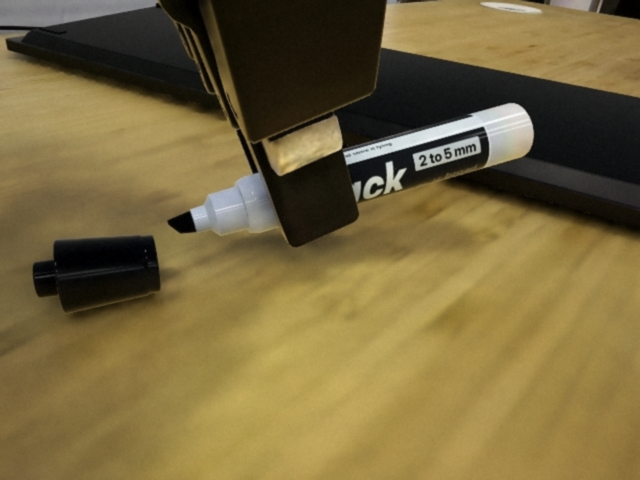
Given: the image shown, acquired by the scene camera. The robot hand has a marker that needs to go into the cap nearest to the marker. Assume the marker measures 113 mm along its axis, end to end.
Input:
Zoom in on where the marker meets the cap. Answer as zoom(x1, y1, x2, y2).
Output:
zoom(80, 110, 290, 320)
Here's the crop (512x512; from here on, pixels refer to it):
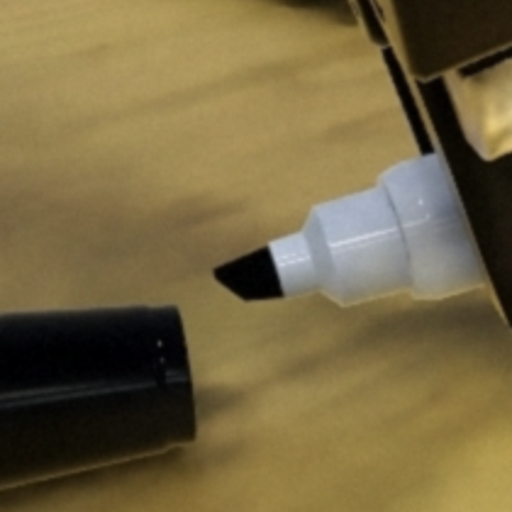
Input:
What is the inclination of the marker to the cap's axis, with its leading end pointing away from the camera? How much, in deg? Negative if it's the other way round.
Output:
7
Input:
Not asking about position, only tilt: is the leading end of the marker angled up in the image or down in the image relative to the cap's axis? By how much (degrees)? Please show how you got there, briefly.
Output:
Leading end at [216, 283]
20 mm back along its center line: [387, 234]
If it were straight, that would be at [390, 262]
The difference has a component of 26.9 px up in the image
At about 8.54 px/mm, that's 26.9 / 8.54 = 3.1 mm
Its tail end leans asin(3.1 / 20) = 9° that way, so its leading end points down in the image
Answer: 9° down
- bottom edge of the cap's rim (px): [195, 432]
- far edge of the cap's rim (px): [183, 371]
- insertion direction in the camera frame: [-0.92, 0.13, -0.36]
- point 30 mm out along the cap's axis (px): [453, 334]
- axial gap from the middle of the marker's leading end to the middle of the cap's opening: 4.7 mm
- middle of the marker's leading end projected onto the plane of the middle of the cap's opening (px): [172, 288]
